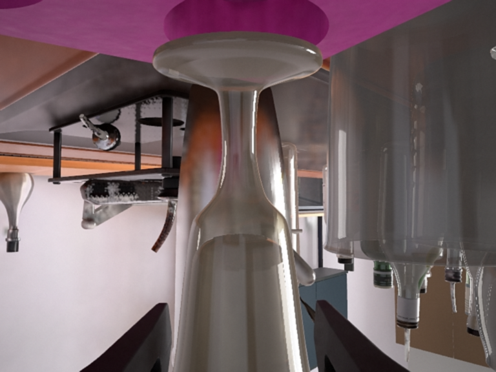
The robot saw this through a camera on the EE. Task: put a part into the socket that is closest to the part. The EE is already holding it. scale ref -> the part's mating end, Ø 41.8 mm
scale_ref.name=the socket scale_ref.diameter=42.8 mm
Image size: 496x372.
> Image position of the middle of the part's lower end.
[238, 59]
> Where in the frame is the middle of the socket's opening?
[246, 33]
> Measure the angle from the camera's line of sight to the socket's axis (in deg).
66°
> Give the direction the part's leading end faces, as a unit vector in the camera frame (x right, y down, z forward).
[-0.01, -1.00, -0.06]
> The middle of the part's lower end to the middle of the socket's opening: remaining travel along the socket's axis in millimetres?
9 mm
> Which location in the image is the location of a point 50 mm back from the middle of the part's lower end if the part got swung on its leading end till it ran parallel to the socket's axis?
[239, 260]
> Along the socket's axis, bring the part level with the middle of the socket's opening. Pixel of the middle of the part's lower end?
[237, 25]
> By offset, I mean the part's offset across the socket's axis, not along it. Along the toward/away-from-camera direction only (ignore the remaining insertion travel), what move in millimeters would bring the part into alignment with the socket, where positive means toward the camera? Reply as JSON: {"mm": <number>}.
{"mm": -5}
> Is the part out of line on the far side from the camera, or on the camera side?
On the camera side, 5 mm.
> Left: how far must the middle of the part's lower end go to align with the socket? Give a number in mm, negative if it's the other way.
-2
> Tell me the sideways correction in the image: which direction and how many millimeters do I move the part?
Right, 2 mm
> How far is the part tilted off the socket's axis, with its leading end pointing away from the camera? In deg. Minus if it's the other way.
-6
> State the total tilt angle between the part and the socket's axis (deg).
6°
